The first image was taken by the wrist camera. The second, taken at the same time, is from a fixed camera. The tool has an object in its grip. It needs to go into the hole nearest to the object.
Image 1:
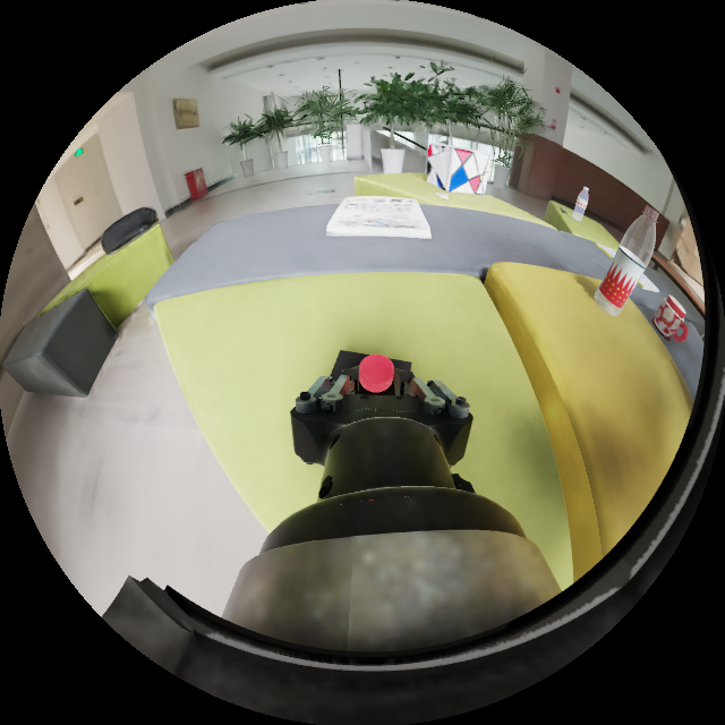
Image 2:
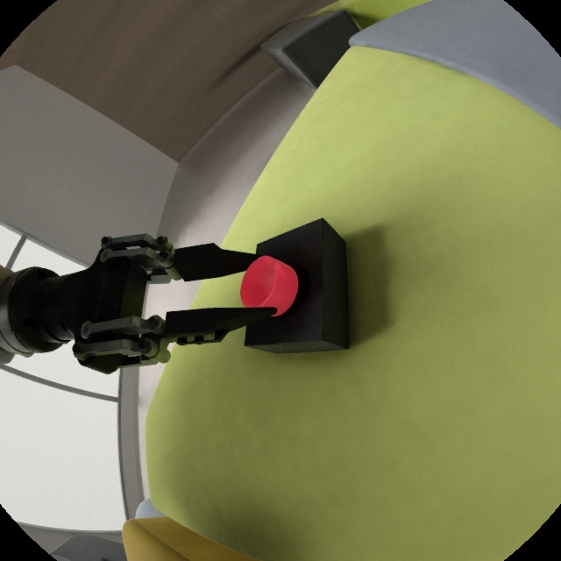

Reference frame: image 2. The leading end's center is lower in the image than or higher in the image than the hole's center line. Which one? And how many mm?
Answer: 3 mm lower

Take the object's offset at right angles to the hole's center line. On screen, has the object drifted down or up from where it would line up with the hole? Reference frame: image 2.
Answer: Down

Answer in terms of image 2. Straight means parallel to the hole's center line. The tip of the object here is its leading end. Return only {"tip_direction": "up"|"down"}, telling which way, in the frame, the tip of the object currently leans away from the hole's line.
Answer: {"tip_direction": "up"}

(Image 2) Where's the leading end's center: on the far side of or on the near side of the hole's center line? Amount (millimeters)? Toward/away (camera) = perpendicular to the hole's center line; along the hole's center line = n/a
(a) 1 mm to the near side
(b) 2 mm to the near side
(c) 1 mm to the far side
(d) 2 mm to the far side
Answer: d

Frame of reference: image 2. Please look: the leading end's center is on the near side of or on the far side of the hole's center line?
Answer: far side

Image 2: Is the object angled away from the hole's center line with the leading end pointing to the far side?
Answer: no

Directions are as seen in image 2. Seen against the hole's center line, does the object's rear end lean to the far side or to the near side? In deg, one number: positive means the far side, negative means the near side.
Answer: 3.3
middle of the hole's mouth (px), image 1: [375, 376]
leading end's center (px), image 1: [375, 378]
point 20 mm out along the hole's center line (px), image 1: [375, 363]
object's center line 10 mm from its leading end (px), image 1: [376, 373]
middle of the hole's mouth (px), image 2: [285, 289]
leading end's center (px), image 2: [280, 291]
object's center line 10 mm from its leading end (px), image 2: [267, 286]
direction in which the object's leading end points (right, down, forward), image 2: [0.70, 0.32, 0.64]
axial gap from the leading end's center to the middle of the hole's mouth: 1 mm
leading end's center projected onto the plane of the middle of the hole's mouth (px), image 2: [281, 292]
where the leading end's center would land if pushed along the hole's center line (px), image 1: [375, 379]
